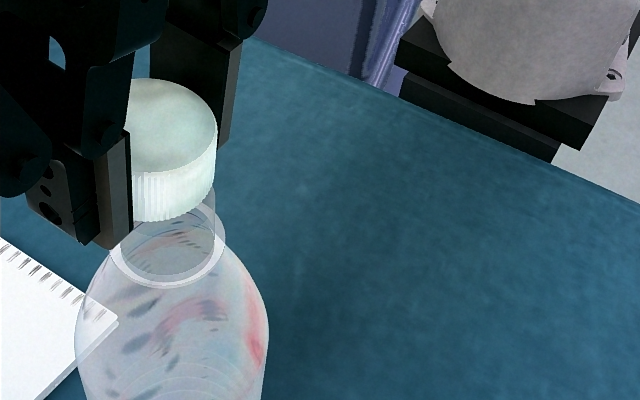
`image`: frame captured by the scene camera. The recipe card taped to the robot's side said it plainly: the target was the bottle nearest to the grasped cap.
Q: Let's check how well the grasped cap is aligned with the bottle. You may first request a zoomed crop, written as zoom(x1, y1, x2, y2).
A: zoom(0, 60, 310, 370)
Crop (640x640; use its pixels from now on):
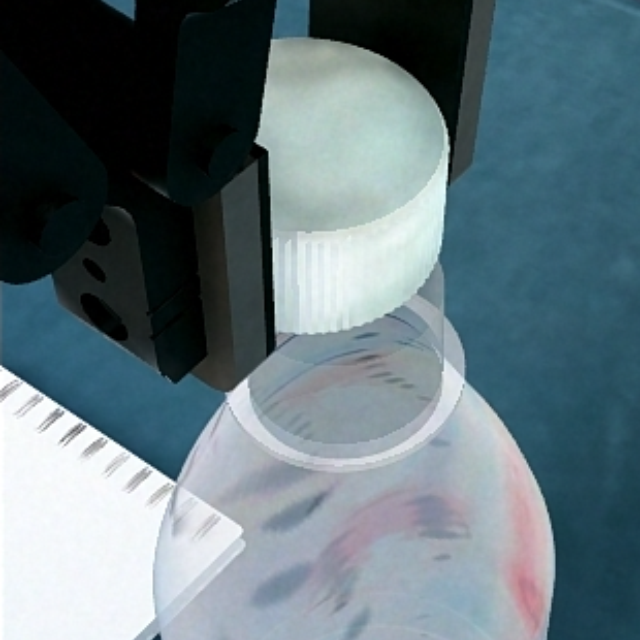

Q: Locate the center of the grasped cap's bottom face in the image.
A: x=307, y=229

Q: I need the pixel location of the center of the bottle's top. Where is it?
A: x=345, y=364

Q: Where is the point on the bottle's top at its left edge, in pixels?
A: x=221, y=375

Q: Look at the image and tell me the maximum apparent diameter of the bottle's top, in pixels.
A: 240 px

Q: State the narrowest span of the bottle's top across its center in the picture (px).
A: 185 px

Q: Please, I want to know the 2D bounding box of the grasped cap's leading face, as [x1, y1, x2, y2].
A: [167, 134, 441, 335]

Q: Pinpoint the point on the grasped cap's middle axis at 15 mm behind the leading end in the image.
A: x=307, y=144

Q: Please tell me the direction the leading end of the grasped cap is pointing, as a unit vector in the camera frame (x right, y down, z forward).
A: [-0.19, 0.62, 0.76]

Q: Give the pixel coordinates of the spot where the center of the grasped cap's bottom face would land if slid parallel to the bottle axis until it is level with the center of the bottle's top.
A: x=318, y=350

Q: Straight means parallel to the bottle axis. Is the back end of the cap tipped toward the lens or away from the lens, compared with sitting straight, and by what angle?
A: Toward the lens, 2.7°

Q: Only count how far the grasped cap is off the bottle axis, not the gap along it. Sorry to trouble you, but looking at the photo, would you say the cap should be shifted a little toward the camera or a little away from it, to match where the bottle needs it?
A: toward
